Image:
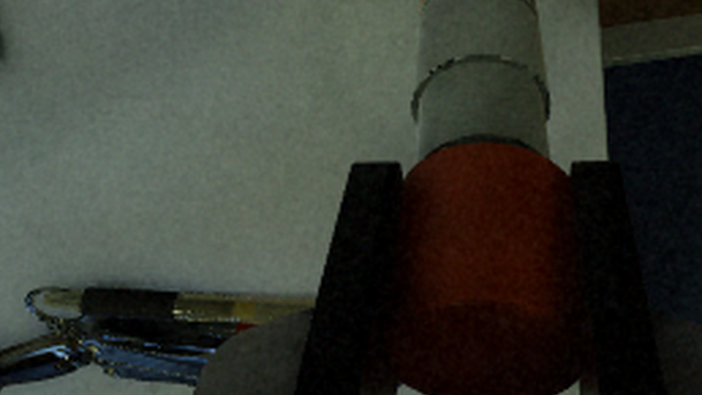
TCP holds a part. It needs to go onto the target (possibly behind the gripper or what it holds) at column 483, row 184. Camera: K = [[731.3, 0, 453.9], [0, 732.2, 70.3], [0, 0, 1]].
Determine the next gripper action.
Swing the part's tail end 3.0° right, pivoting on its leading end. Move the part 0.6 mm left and 8.8 mm away from the camera. Then slide it straight on.
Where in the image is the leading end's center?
(487, 204)
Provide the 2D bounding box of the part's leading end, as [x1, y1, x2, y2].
[398, 141, 578, 257]
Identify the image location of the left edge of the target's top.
(414, 186)
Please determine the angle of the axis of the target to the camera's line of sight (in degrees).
47.8
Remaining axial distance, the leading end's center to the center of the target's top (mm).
12.1 mm
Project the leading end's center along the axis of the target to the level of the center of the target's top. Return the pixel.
(485, 147)
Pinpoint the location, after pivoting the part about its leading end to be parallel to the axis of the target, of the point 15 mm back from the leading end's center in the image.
(491, 288)
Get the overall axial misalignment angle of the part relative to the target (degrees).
3.3
